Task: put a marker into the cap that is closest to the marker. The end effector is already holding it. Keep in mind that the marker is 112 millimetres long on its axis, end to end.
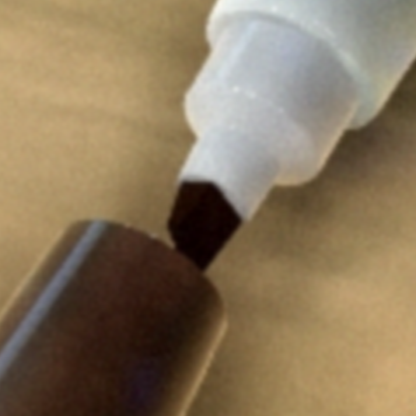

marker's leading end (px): x=179, y=266
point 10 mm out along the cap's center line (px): x=199, y=183
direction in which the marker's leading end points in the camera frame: [-0.46, 0.76, -0.46]
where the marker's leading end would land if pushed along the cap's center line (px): x=163, y=293
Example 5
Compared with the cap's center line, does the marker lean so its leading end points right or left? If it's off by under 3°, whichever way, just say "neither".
neither
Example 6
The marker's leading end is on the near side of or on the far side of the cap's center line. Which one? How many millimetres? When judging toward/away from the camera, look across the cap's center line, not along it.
far side, 0.4 mm
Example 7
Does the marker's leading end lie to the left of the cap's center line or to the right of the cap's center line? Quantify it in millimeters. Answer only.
right, 2.0 mm
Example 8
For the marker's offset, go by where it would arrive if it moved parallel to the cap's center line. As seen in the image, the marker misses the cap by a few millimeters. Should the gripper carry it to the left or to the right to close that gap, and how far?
To the left, 2.0 mm
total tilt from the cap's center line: 0.2°
